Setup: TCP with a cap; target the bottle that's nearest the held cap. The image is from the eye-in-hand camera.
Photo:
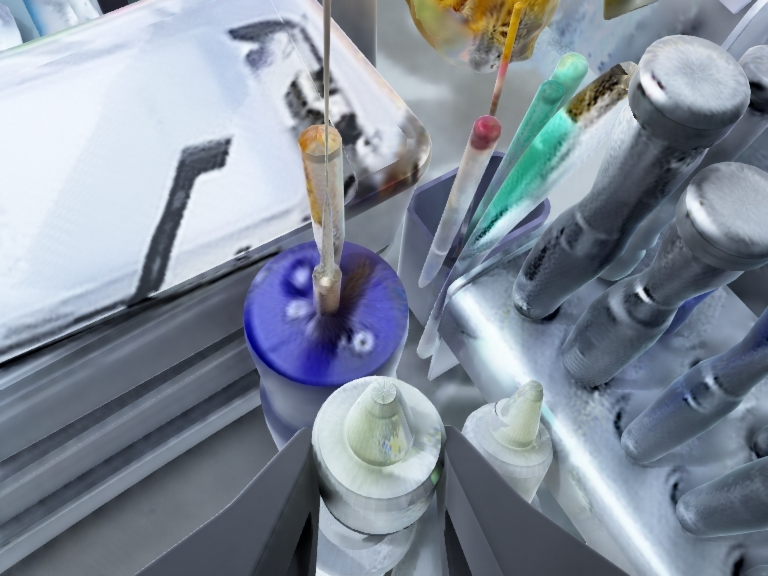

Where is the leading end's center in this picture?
(375, 474)
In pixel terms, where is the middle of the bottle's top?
(356, 493)
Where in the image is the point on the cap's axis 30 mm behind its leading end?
(377, 413)
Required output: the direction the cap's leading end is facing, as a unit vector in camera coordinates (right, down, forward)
[-0.02, 0.55, 0.83]
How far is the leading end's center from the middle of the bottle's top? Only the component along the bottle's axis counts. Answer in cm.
Can't tell exactly from nearly end-on: probably 1.70 to 3.30 cm. A look from the side would help.
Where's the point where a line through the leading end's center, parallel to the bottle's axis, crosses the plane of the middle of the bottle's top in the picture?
(372, 497)
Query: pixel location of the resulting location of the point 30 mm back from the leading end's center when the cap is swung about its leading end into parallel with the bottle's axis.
(381, 439)
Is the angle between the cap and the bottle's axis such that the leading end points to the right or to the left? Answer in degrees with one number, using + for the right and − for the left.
1.0
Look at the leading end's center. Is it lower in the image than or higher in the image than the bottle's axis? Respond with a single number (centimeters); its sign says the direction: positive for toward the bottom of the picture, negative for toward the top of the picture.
0.09
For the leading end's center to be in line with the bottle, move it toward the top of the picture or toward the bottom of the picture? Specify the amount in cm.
Up, 0.09 cm
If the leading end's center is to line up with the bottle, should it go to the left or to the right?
Left
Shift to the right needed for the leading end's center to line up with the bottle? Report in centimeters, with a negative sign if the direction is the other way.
-0.37
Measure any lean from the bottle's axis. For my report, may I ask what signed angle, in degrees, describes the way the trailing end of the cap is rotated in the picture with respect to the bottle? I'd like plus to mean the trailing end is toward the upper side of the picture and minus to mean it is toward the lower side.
+7.4°
